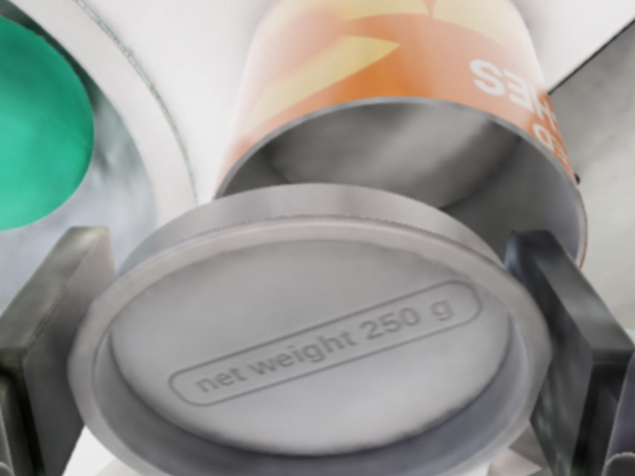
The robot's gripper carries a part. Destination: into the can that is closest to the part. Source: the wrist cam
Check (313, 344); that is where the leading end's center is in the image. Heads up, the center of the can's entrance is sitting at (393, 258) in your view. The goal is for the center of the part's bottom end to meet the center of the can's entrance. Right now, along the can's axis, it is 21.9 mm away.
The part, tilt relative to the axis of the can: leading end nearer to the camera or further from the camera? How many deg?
0°
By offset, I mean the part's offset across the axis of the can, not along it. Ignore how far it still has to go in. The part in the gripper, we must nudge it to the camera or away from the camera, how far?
Away from the camera, 2.9 mm.
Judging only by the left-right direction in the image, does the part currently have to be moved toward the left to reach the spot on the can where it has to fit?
No
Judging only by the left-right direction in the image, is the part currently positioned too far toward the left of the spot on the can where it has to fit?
Yes
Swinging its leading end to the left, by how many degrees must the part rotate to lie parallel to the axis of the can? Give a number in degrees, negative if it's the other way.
-5
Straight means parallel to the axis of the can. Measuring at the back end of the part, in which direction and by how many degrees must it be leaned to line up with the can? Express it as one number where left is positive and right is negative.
+5°
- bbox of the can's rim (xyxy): [212, 102, 578, 369]
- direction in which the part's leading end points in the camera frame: [-0.04, -0.69, 0.72]
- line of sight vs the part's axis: 51°
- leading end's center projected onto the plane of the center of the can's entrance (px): (321, 243)
